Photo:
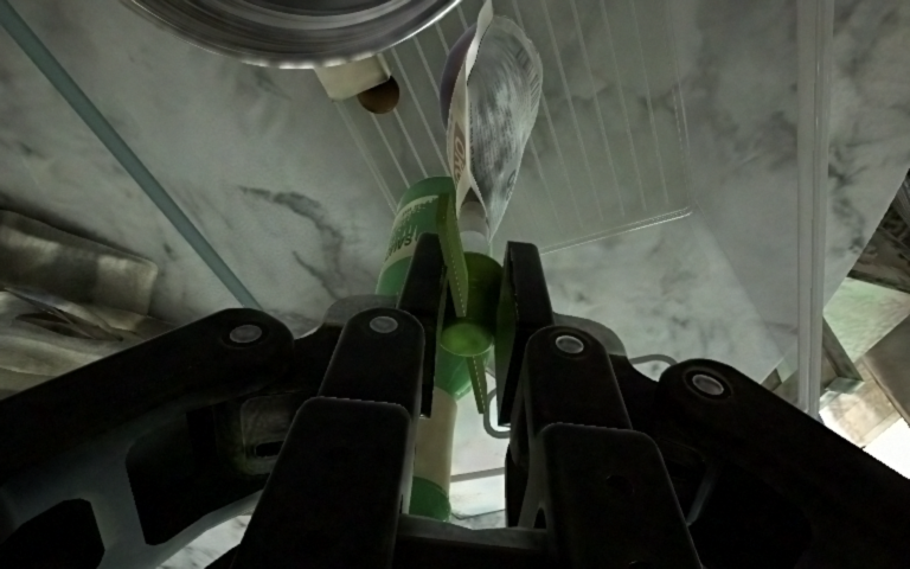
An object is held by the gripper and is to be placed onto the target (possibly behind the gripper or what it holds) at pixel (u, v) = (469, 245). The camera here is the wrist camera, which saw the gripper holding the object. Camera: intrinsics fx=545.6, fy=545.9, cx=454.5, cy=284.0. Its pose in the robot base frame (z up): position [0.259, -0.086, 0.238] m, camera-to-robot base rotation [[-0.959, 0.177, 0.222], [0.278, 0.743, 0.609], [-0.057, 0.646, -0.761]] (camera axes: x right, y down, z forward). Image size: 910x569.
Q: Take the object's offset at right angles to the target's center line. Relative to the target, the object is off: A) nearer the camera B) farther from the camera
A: A

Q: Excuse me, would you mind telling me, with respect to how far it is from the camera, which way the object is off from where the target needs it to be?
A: Too near the camera

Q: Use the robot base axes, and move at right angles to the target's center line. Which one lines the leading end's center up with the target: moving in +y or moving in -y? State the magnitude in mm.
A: +y, 2.2 mm

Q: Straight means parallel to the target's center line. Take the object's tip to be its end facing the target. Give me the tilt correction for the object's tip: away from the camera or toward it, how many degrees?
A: Away from the camera, 5°

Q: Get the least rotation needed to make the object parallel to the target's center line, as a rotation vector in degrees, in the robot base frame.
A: [5, -2, 0]

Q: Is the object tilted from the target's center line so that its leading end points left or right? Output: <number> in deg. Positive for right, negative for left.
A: 1

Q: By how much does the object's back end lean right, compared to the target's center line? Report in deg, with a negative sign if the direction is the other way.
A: -1

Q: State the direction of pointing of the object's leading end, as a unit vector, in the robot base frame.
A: [-0.04, -0.09, -1.00]

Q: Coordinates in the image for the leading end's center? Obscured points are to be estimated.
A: (469,273)

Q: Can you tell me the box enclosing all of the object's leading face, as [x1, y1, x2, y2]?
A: [434, 247, 505, 297]

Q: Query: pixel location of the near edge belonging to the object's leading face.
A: (471,247)

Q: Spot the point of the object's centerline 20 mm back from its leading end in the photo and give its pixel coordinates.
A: (465,338)

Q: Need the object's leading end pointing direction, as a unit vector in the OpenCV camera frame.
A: [0.07, -0.71, 0.70]

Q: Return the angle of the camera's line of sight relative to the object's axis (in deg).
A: 45°

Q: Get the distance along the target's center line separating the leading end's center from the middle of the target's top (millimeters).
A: 14.6 mm

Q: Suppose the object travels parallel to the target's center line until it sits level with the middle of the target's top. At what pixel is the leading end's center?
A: (471,238)
